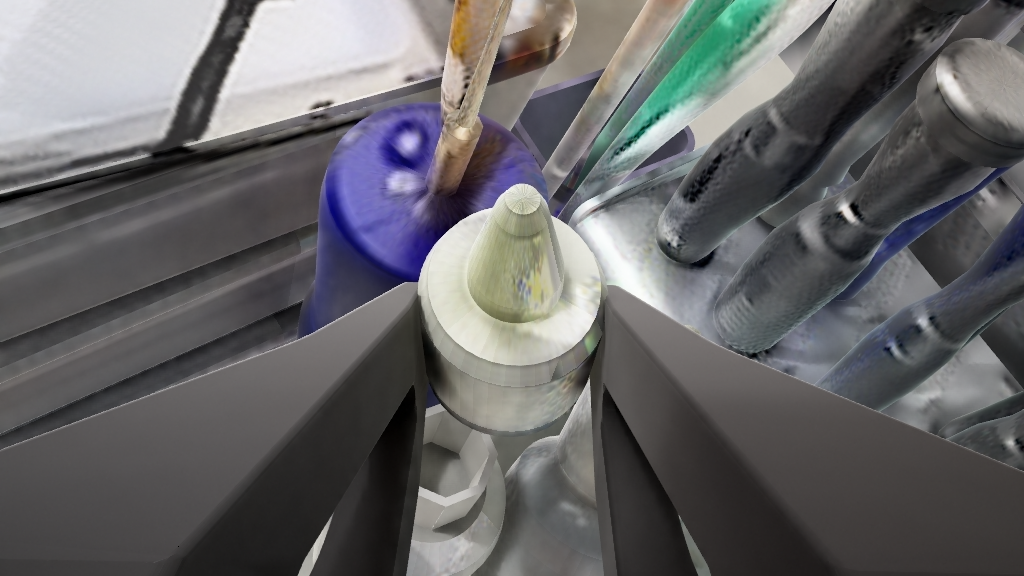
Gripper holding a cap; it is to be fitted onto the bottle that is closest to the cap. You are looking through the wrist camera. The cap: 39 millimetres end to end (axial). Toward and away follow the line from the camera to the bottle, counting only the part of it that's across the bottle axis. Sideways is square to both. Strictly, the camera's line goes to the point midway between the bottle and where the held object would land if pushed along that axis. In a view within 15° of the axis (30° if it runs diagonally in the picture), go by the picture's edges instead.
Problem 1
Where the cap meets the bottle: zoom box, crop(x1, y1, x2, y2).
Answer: crop(280, 36, 820, 576)
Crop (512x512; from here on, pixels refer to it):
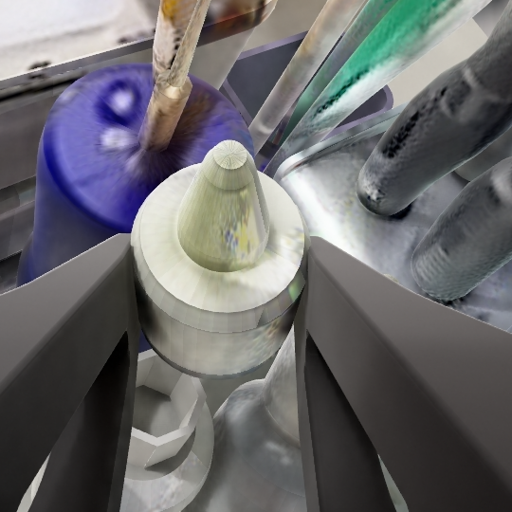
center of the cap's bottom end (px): (214,305)
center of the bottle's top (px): (156,395)
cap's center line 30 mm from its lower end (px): (220,196)
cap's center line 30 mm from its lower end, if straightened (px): (271,201)
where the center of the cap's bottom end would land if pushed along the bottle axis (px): (171,383)
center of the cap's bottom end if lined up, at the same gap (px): (196,319)

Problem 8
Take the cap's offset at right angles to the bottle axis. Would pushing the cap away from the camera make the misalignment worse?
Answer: Yes
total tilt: 11°
